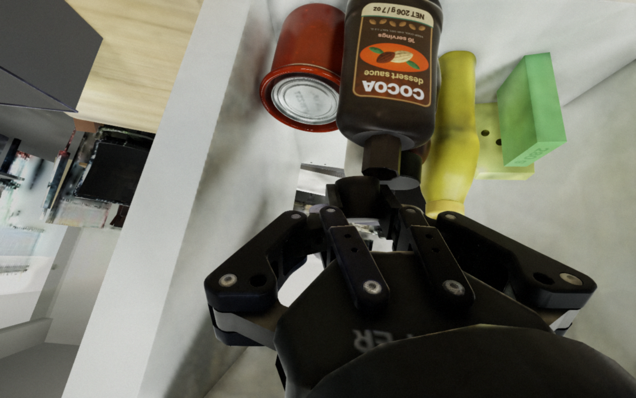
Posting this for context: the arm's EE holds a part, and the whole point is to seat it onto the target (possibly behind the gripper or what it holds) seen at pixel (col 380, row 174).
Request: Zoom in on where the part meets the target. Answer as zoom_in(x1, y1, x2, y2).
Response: zoom_in(280, 120, 410, 250)
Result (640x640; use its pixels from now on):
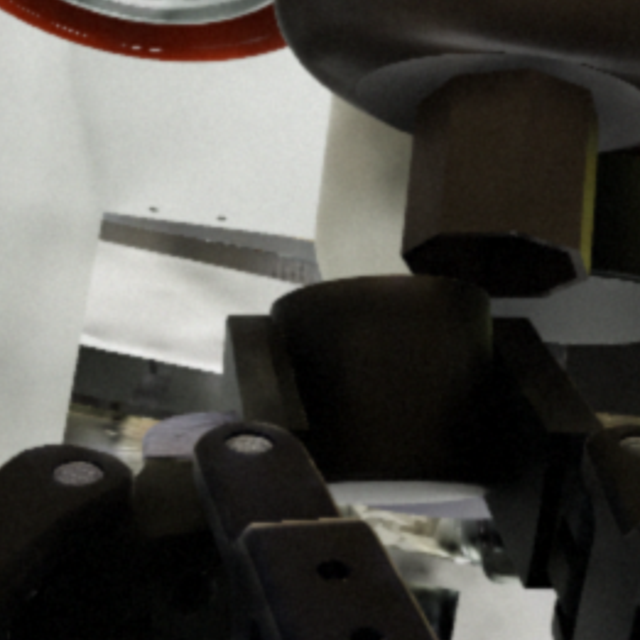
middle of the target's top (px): x=493, y=267
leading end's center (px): x=378, y=304
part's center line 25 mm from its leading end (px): x=383, y=483
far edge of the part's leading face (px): x=379, y=331
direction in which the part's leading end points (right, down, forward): [0.01, -0.98, 0.20]
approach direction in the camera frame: [0.15, -0.96, 0.25]
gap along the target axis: 5.8 mm
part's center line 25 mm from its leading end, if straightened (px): x=358, y=479
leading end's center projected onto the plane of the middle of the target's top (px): x=382, y=266

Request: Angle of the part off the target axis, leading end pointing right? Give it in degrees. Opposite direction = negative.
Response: -7

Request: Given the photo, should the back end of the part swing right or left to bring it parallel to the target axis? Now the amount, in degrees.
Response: left, 7°

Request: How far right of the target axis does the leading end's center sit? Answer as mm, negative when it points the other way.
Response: -14.9

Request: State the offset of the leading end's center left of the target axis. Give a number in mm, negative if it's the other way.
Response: 14.9

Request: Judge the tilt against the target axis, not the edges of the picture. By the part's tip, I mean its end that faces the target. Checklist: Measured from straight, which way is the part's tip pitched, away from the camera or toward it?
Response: The tip is pitched 5° toward the camera.

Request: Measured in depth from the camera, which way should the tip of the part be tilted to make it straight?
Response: Away from the camera

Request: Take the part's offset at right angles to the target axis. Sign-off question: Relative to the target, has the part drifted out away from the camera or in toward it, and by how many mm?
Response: Out away from the camera, 2.6 mm

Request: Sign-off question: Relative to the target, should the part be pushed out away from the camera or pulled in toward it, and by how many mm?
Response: In toward the camera, 2.6 mm
